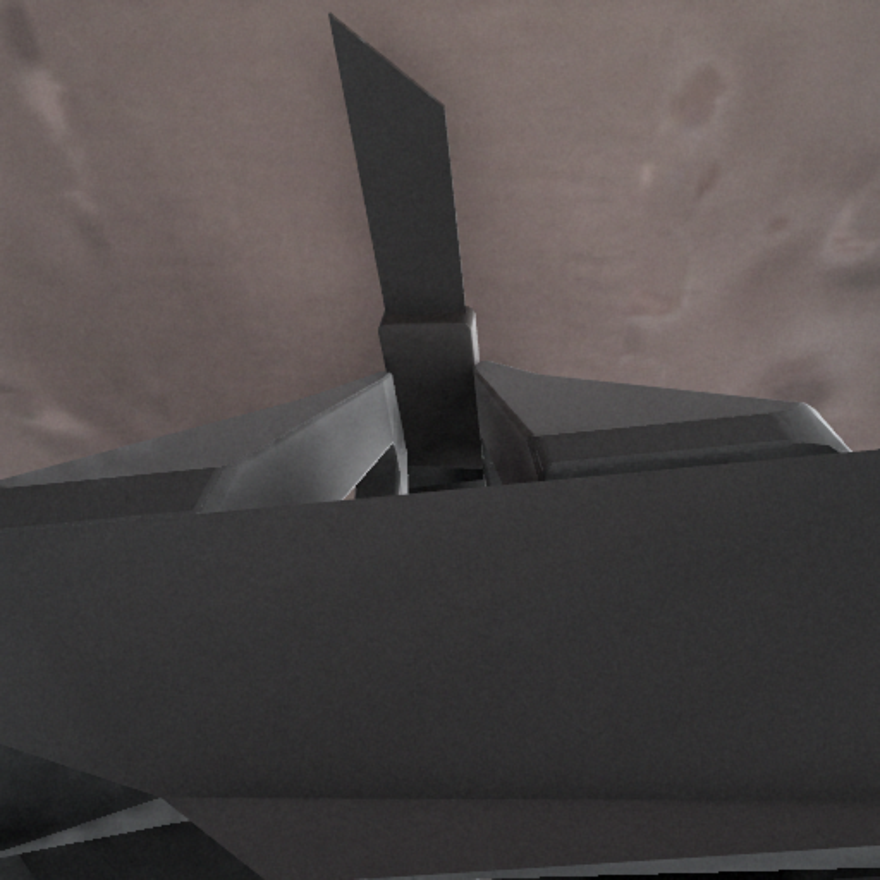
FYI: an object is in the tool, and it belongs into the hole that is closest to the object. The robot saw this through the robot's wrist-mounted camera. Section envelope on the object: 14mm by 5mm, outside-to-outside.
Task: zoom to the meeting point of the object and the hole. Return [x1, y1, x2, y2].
[290, 180, 660, 550]
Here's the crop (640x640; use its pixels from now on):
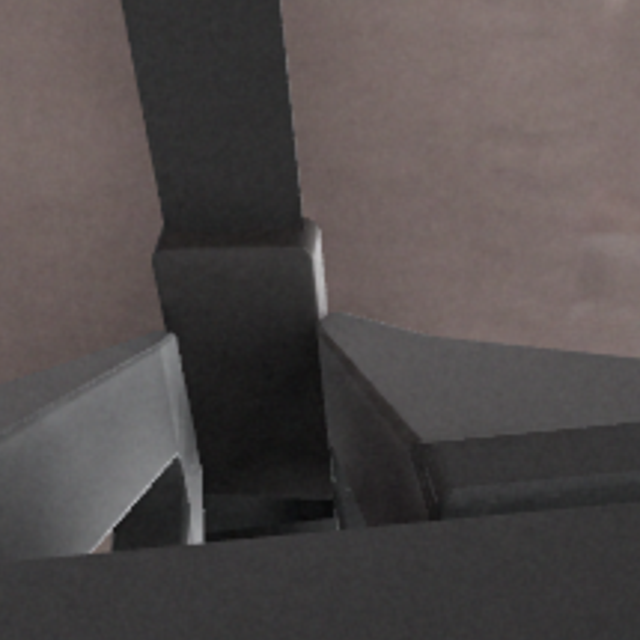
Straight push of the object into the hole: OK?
Not yet. Roll the object 11° counterclockwise, as seen from its tail end. Then slide it straight in.
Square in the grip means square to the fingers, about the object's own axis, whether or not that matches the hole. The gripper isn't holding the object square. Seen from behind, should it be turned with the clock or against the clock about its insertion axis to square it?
It should be turned against the clock.
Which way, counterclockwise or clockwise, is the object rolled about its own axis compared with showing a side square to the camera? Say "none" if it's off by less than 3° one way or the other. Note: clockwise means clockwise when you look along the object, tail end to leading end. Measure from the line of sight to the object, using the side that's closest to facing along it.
clockwise
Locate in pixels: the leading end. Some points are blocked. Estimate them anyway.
[271, 483]
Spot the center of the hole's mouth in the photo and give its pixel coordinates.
[273, 488]
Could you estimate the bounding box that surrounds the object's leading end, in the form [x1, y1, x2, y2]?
[199, 465, 342, 502]
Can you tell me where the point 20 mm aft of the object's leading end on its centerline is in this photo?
[247, 325]
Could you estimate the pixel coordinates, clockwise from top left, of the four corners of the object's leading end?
[207, 465], [342, 467], [338, 502], [199, 499]
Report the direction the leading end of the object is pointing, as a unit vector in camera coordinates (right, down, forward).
[0.11, 0.73, 0.67]
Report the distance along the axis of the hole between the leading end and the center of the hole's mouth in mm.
1.3 mm
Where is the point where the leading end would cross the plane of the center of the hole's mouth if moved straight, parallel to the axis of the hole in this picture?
[272, 492]
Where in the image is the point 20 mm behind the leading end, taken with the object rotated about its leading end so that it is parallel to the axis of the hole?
[251, 322]
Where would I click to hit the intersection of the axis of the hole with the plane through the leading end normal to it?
[272, 479]
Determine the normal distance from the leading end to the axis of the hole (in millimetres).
0.6
